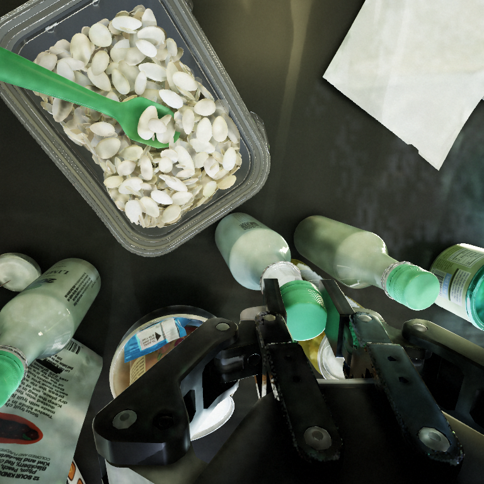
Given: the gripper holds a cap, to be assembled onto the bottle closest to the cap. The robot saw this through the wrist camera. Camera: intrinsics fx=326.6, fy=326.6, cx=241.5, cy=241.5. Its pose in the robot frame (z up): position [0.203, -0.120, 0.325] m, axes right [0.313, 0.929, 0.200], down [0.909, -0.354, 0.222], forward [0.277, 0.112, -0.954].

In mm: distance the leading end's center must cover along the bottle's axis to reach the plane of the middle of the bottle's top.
10.5 mm

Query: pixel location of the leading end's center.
(297, 299)

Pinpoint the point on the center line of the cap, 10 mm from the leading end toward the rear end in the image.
(300, 311)

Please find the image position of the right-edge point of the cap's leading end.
(320, 300)

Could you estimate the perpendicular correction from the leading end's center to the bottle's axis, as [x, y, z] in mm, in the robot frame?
[0.1, -0.1, 0.0]

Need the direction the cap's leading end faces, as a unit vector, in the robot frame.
[-0.17, 0.26, -0.95]

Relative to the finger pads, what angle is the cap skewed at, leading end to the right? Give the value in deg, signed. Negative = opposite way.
-0.2

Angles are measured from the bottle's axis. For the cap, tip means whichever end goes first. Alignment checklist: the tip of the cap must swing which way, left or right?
left

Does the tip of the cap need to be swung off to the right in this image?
No.

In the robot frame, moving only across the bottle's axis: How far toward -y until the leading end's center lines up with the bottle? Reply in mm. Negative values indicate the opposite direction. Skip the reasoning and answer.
0.1

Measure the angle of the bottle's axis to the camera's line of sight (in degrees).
29.4°

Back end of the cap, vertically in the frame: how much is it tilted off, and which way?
14.3°, down

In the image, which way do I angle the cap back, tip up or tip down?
Tip down

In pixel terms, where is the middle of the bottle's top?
(290, 292)

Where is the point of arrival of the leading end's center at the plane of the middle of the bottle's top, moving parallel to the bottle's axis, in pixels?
(290, 292)

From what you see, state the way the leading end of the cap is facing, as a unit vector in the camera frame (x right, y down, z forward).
[0.00, -0.46, 0.89]
